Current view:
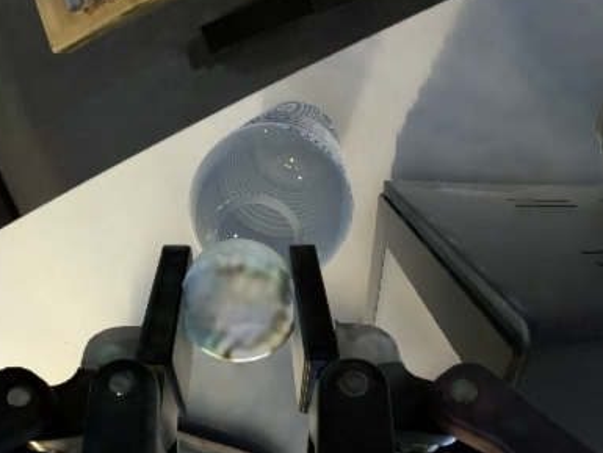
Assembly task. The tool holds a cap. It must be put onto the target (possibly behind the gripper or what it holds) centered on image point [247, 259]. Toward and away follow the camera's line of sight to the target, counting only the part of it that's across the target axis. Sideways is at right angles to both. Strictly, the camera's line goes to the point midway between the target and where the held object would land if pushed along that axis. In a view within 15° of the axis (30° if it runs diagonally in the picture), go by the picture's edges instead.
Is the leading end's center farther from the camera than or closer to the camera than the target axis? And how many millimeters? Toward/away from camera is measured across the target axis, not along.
2.1 mm farther
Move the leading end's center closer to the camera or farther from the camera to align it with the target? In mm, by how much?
2.1 mm closer
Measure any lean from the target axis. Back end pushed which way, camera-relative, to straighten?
Away from the camera.
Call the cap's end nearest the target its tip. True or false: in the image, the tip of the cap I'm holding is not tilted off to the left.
False
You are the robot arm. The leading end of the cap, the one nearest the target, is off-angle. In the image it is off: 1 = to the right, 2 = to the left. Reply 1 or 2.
2
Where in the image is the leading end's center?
[239, 290]
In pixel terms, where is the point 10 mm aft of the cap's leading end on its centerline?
[238, 305]
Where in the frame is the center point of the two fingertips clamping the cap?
[239, 274]
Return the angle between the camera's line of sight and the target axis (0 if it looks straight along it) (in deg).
27
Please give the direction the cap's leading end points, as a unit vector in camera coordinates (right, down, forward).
[-0.07, 0.02, 1.00]
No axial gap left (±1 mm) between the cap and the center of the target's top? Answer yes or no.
no
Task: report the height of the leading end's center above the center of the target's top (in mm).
13.4
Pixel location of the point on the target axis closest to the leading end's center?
[238, 282]
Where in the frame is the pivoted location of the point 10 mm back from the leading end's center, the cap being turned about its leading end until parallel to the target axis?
[231, 310]
